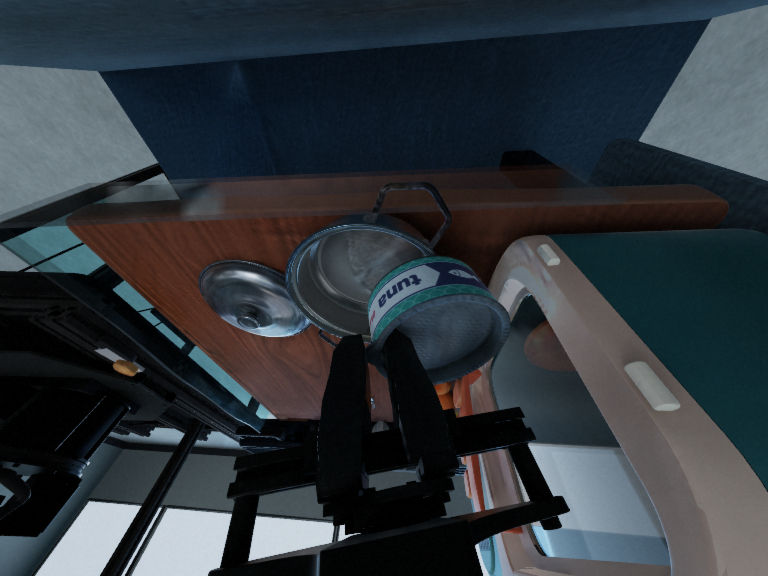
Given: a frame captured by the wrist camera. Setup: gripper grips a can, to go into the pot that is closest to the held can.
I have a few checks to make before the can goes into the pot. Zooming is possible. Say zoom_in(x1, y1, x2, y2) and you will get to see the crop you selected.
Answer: zoom_in(260, 20, 700, 460)
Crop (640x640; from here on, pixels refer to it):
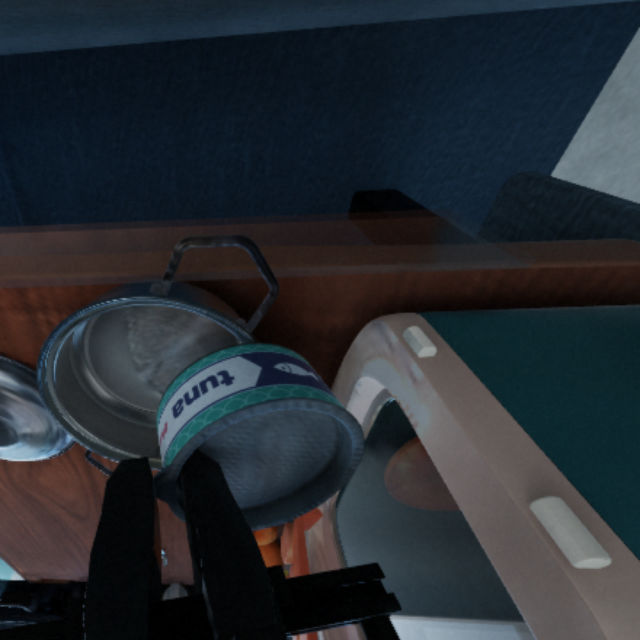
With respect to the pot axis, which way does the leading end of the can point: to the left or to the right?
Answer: Left
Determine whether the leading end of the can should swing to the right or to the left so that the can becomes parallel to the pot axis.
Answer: Right
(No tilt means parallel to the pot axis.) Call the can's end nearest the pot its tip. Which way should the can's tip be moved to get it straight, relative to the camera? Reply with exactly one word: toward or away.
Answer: toward
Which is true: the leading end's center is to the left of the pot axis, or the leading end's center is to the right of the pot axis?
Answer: Right
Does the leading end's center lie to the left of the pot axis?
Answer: No
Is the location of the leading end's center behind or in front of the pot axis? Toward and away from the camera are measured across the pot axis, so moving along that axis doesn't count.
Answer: In front
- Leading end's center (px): (237, 412)
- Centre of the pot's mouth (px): (156, 404)
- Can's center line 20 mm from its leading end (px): (253, 450)
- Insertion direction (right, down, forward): [0.06, -0.69, 0.72]
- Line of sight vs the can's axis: 46 degrees
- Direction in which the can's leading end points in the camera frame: [-0.16, -0.61, 0.78]
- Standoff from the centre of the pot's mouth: 8 mm
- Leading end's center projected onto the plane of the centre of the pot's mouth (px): (236, 398)
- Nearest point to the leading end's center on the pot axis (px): (154, 418)
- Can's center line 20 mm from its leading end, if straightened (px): (240, 454)
